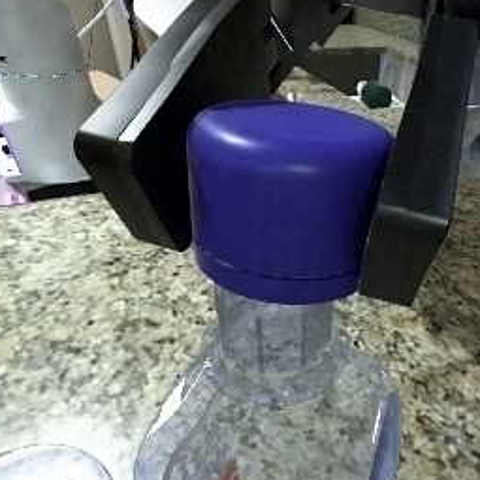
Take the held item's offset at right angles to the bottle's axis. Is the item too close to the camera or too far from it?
Too close

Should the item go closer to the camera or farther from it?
Farther

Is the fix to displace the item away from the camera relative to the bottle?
Yes

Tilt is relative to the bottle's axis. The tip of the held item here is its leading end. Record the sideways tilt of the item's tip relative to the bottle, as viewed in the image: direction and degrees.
Left, 4°

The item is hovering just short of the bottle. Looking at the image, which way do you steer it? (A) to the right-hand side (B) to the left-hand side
B

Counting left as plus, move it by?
2.9 mm

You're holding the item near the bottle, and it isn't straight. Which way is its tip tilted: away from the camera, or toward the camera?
toward
